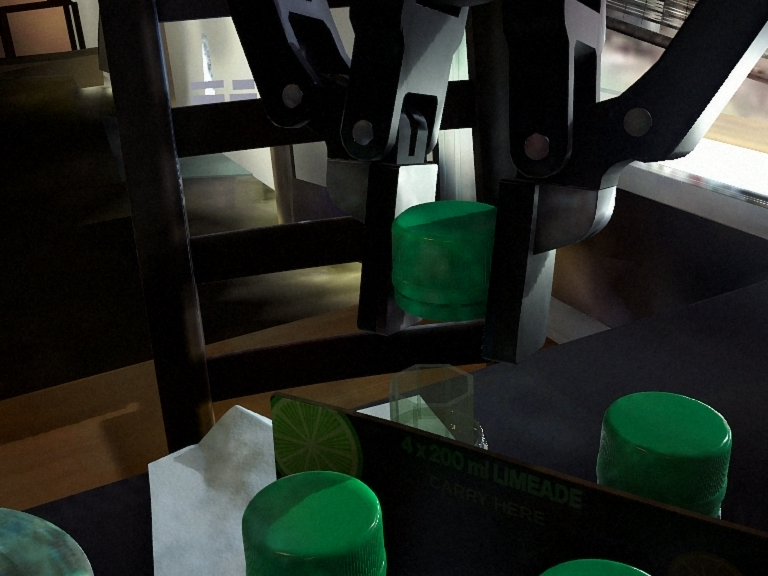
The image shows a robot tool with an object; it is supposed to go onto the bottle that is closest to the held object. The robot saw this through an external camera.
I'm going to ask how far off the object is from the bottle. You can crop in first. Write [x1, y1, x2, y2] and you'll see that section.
[310, 150, 610, 450]
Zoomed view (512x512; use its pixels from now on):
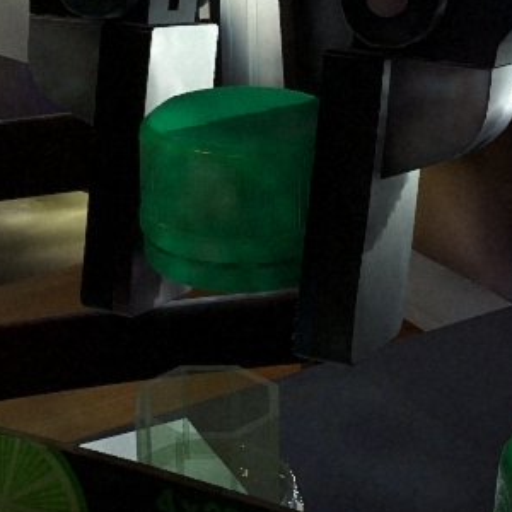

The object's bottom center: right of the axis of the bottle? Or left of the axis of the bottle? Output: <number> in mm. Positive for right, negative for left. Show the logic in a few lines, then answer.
Bottom at (241, 249), bottle at (207, 400)
Gap along the axis ≈ 22.6 mm
Pushed straight on, it lands at (243, 401)
Its miss has a component of 36.1 px right
Scale that way ≈ 7.39 px/mm
Offset = 36.1 / 7.39 = 4.9 mm
Answer: 4.9
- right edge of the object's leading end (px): (339, 248)
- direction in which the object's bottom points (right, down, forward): [0.04, 0.91, 0.42]
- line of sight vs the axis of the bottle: 60°
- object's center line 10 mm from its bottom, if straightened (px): (240, 177)
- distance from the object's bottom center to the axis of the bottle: 4.9 mm
